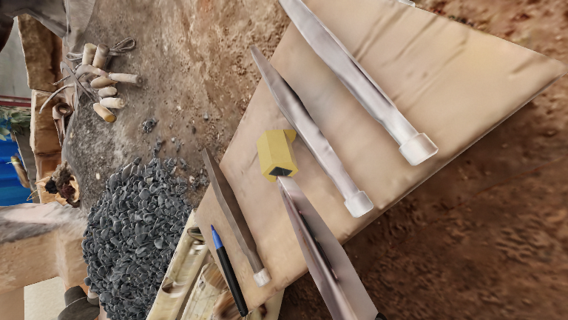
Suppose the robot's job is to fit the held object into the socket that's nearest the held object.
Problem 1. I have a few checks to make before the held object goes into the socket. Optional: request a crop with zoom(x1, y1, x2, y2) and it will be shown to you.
zoom(240, 150, 340, 250)
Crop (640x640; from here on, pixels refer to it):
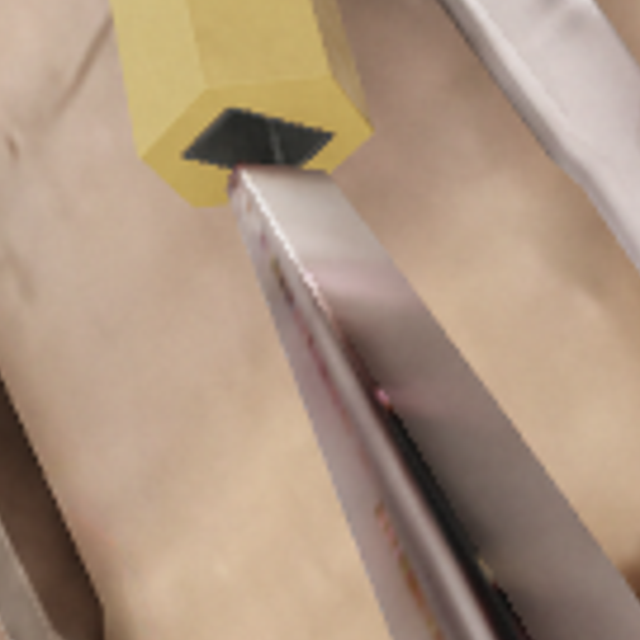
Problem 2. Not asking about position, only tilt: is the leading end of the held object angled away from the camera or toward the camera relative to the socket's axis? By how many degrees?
away, 15°
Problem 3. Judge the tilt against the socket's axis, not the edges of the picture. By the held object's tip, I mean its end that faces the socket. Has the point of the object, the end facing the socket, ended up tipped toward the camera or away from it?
Away from it
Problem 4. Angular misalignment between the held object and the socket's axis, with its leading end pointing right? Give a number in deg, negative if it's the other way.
-10
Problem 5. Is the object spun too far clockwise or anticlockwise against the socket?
anticlockwise
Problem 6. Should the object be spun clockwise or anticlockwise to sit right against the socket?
clockwise
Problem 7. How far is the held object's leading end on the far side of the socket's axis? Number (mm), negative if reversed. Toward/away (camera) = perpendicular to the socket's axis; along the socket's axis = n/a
1.5
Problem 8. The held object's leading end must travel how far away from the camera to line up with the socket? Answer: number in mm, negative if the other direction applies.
-1.5
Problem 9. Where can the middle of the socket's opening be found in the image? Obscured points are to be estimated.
(258, 145)
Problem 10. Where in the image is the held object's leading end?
(274, 176)
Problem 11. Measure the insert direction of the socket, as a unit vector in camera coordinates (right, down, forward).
[-0.20, -0.77, 0.60]
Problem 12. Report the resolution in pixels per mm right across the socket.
7.0
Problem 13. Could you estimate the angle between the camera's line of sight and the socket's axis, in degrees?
56°
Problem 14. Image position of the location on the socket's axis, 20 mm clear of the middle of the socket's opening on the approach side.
(286, 264)
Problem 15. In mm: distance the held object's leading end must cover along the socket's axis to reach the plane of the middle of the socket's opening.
4.9 mm
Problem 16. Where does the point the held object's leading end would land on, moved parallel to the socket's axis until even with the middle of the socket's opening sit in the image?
(267, 149)
